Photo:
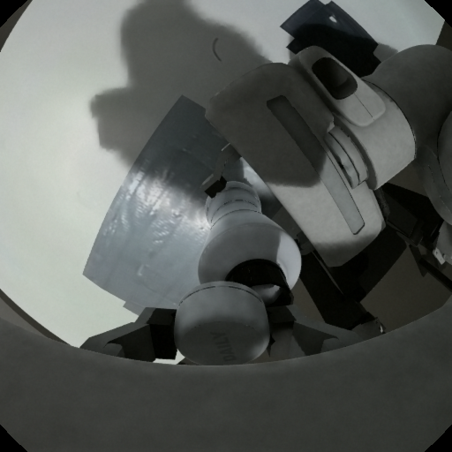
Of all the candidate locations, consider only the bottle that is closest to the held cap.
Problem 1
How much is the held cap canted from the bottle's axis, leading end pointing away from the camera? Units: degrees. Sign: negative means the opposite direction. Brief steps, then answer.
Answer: If it were straight, the held cap would be seen about 47° from end-on
It's seen about 46° from end-on
Its rear end leans 47 - 46 = 1° toward the camera, so its leading end points away from the camera
=> 1
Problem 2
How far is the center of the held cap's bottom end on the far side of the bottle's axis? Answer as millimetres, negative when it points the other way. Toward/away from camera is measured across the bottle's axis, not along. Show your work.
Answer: Leading end at x=221, y=314, bottle at x=261, y=308
Gap along the axis ≈ 5.9 mm
Pushed straight on, it lands at x=220, y=306
Its miss has a component of 8.9 px toward the camera
Scale that way ≈ 1.41 px/mm
Offset = 8.9 / 1.41 = 6.3 mm
=> -6.3
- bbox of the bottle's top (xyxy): [227, 281, 293, 329]
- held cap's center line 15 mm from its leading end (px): x=222, y=340
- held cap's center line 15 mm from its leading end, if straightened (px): x=222, y=340
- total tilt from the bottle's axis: 1°
